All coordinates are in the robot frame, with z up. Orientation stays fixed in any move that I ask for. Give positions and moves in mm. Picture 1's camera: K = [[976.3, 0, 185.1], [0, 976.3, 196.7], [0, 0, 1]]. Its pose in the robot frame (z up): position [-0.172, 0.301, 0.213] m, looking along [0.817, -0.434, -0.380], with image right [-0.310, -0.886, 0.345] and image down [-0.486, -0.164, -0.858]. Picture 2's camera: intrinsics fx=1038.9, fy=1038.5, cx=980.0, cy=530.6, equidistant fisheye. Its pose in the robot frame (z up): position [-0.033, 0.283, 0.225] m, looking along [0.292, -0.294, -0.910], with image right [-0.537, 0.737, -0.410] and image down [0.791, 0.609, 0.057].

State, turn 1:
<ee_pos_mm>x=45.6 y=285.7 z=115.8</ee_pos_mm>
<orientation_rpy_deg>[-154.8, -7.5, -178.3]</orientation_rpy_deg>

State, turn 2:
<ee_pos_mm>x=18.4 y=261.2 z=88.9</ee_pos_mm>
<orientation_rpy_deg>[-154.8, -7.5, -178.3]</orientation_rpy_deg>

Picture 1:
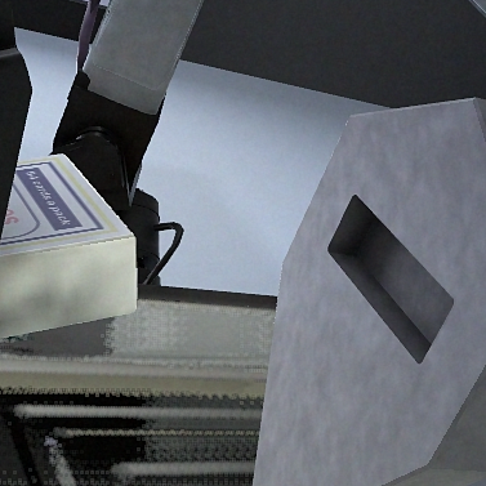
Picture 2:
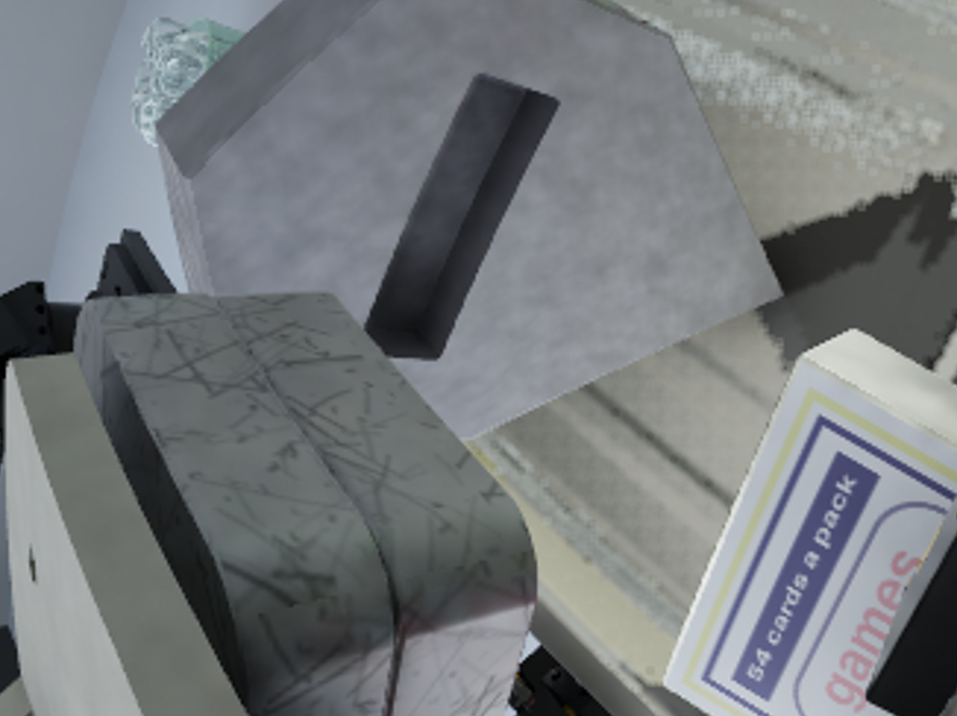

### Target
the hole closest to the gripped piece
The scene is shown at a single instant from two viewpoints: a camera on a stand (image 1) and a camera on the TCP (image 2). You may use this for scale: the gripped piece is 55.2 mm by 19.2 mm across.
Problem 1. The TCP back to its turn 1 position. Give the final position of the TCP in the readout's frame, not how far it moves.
x=45.6 y=285.7 z=115.8
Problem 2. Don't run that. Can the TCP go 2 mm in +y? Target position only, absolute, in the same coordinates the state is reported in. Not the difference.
x=18.4 y=263.2 z=88.9
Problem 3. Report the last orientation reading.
[-154.8, -7.5, -178.3]
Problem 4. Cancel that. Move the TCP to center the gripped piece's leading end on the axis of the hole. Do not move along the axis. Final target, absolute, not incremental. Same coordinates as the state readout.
x=18.4 y=261.2 z=88.7
